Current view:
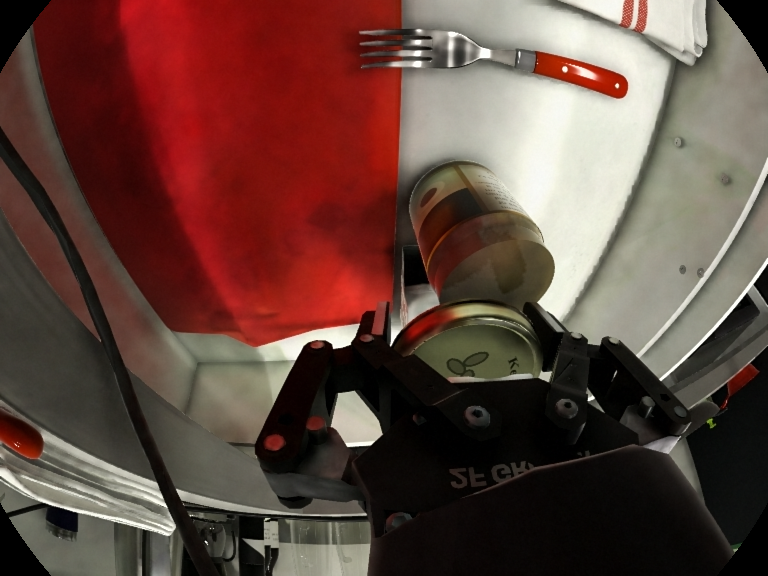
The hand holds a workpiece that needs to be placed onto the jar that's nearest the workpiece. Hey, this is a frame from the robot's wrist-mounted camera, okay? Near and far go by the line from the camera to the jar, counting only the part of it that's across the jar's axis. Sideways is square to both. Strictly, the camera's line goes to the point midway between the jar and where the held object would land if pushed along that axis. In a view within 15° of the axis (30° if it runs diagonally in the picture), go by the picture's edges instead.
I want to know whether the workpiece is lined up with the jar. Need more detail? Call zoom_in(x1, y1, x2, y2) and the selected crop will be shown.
zoom_in(230, 170, 600, 540)
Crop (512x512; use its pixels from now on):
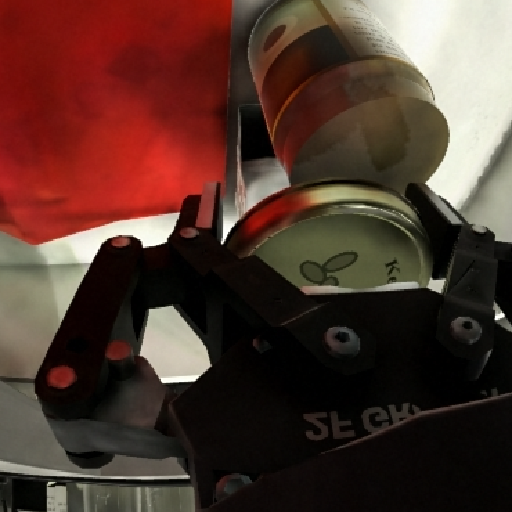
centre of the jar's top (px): [373, 165]
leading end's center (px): [324, 268]
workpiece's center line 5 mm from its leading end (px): [327, 278]
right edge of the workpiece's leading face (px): [425, 229]
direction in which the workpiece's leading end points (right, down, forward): [0.04, -0.49, 0.87]
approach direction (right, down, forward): [-0.09, -0.72, 0.68]
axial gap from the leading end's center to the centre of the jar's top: 33.6 mm
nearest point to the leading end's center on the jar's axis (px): [404, 237]
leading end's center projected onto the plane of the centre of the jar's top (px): [303, 194]
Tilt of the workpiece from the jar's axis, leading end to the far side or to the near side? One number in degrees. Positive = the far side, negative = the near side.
19
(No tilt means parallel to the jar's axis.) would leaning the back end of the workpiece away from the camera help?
yes
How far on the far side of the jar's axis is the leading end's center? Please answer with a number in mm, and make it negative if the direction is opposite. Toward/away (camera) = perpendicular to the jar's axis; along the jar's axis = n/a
1.2
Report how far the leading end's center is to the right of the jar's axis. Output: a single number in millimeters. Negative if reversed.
-29.6
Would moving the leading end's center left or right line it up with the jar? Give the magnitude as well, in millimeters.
29.6 mm right
